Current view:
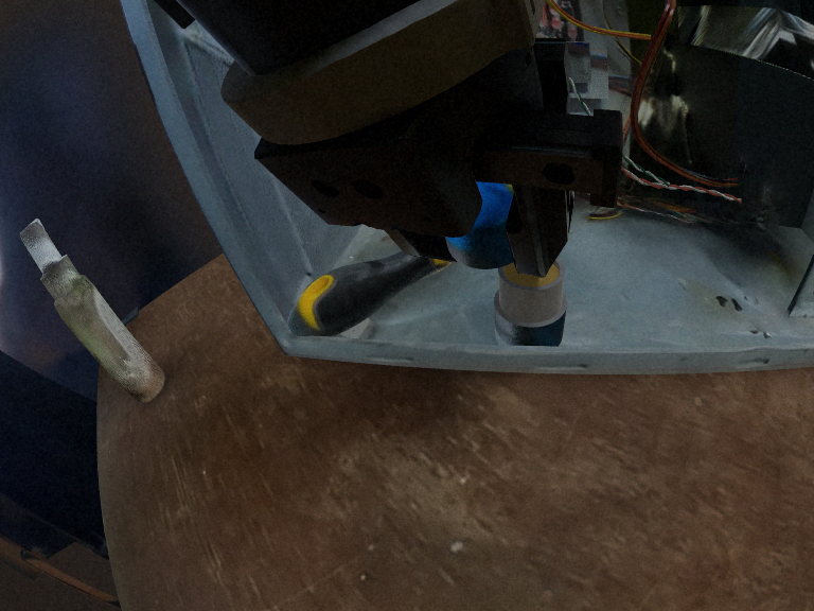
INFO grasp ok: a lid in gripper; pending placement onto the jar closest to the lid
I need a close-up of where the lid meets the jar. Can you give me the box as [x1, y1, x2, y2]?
[340, 110, 600, 370]
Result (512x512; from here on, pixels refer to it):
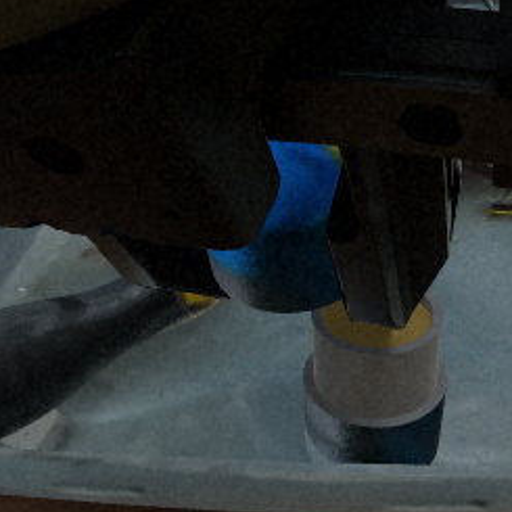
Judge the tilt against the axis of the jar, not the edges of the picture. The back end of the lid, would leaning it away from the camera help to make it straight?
Yes
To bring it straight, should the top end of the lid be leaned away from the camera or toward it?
Lean it 12 degrees away from the camera.
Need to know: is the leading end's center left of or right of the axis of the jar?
Left
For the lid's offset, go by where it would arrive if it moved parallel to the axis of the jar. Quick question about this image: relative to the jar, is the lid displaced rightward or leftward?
It's displaced leftward.
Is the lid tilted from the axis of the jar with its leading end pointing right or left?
Right
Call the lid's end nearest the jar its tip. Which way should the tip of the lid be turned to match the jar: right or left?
Left
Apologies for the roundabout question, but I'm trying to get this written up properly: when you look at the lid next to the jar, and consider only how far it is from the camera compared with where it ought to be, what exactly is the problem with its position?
It's too far from the camera
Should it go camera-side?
Yes.
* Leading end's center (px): (293, 253)
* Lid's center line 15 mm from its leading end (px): (283, 195)
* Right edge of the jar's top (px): (443, 310)
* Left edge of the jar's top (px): (310, 312)
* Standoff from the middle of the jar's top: 10.9 mm
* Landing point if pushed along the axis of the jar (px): (297, 297)
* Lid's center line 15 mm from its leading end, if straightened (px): (287, 186)
